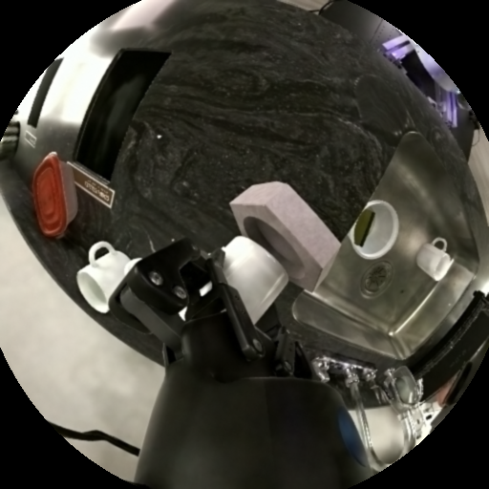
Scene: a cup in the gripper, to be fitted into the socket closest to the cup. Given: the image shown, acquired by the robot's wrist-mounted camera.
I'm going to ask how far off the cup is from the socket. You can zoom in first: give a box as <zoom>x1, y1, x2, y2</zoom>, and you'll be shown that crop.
<zoom>230, 190, 370, 330</zoom>
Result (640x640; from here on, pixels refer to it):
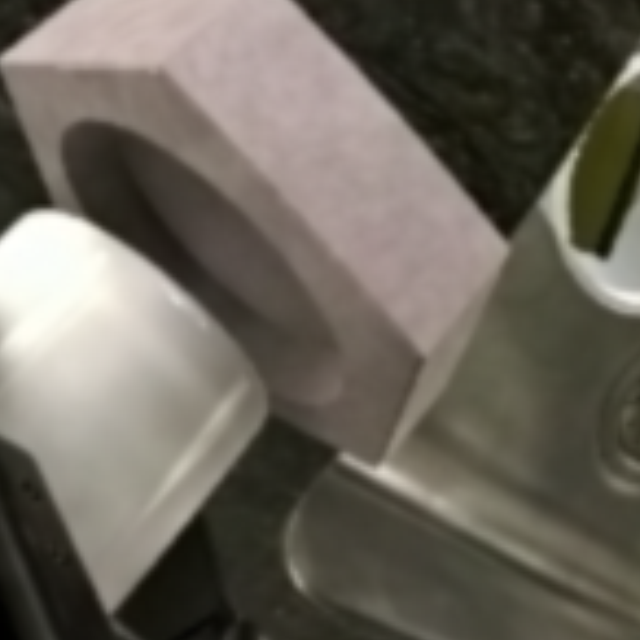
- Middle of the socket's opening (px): (192,270)
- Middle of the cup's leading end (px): (146,316)
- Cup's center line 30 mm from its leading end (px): (52,423)
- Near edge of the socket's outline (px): (247,216)
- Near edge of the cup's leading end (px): (181,281)
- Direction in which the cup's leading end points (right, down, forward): [0.66, -0.71, 0.26]
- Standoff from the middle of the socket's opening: 5.6 mm
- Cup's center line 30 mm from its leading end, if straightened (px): (43,414)
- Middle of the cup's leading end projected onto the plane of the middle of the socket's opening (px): (164,298)

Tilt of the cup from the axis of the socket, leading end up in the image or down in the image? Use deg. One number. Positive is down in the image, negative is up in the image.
-5

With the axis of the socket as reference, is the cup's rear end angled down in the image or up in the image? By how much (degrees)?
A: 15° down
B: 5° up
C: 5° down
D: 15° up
C

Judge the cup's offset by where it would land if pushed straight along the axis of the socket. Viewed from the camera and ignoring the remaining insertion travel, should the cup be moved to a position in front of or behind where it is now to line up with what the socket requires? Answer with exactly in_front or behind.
in_front

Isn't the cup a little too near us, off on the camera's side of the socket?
No
